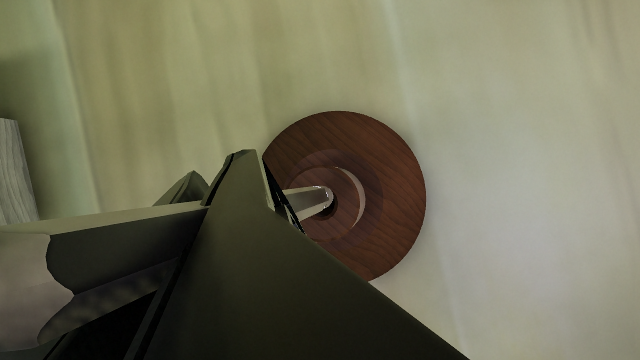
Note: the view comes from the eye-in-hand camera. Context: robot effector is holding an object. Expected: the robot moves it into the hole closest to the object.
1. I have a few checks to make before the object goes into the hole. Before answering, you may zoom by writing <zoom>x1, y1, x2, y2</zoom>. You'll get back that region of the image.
<zoom>270, 160, 370, 260</zoom>
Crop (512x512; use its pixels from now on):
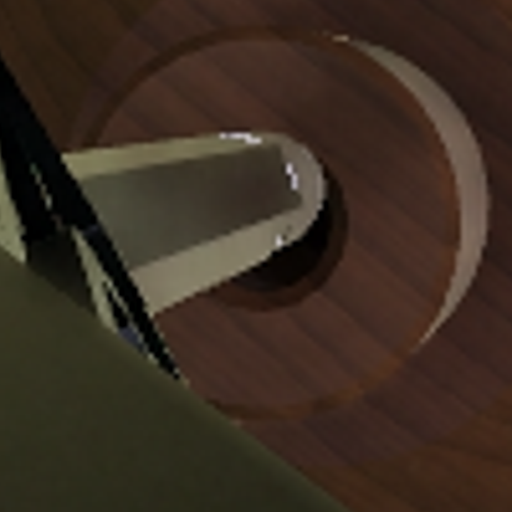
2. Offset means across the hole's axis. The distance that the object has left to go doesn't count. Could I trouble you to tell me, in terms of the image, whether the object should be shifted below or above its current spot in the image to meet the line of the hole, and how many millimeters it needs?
Below, 2 mm
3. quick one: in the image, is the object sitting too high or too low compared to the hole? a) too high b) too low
a
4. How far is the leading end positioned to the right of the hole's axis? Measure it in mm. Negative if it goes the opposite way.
1
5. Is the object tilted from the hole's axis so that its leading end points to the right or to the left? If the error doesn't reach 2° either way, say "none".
none
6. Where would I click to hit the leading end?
[274, 187]
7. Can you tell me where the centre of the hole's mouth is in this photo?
[260, 223]
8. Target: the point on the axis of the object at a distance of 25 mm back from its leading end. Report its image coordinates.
[226, 200]
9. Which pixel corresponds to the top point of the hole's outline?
[260, 143]
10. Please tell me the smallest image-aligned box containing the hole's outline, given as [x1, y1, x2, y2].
[183, 144, 337, 300]
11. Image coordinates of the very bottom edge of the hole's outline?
[260, 302]
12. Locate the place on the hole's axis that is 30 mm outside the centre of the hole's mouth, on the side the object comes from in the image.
[197, 241]
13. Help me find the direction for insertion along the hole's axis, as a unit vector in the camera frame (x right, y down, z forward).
[0.12, 0.00, 0.99]
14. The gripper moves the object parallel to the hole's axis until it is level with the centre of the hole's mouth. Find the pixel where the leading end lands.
[276, 186]
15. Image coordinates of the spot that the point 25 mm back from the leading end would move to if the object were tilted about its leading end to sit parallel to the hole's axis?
[224, 197]
